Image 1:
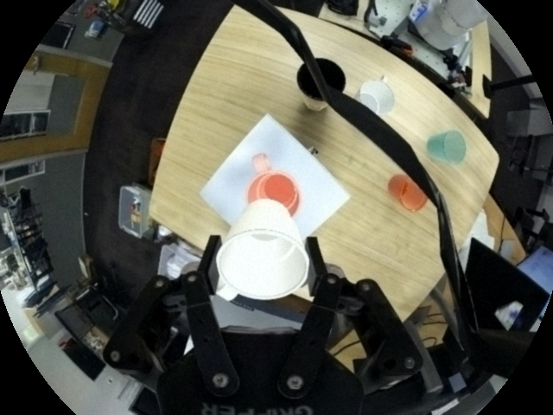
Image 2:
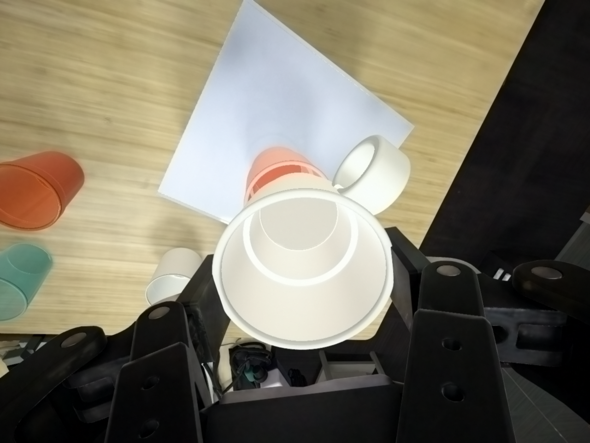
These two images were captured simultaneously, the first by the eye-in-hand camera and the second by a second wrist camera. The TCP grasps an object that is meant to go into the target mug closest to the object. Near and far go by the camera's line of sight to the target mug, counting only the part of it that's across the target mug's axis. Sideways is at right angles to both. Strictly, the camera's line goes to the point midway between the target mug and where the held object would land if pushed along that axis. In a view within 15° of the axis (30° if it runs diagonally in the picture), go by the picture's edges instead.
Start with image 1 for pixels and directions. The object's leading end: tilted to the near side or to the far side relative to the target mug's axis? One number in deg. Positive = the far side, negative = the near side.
-5
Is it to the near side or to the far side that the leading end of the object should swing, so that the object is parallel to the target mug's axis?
far side
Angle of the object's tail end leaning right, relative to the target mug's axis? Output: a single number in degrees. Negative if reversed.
+11
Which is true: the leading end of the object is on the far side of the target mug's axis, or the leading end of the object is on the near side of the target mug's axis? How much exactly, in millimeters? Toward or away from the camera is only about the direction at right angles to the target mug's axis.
11.8 mm to the far side
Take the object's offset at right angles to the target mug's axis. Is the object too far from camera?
Yes
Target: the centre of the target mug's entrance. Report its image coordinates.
(272, 199)
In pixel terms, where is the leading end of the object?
(265, 221)
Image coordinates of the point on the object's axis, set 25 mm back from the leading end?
(264, 236)
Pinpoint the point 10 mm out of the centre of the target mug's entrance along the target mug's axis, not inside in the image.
(271, 201)
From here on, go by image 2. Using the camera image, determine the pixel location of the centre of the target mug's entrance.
(290, 205)
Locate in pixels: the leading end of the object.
(298, 214)
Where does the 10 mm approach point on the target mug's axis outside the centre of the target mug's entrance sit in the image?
(292, 212)
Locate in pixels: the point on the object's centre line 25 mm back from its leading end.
(300, 231)
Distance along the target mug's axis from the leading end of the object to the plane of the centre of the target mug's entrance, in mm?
37.1 mm
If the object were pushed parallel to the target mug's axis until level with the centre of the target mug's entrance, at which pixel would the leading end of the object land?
(288, 188)
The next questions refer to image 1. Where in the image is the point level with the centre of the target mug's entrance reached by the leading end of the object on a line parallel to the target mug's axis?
(271, 210)
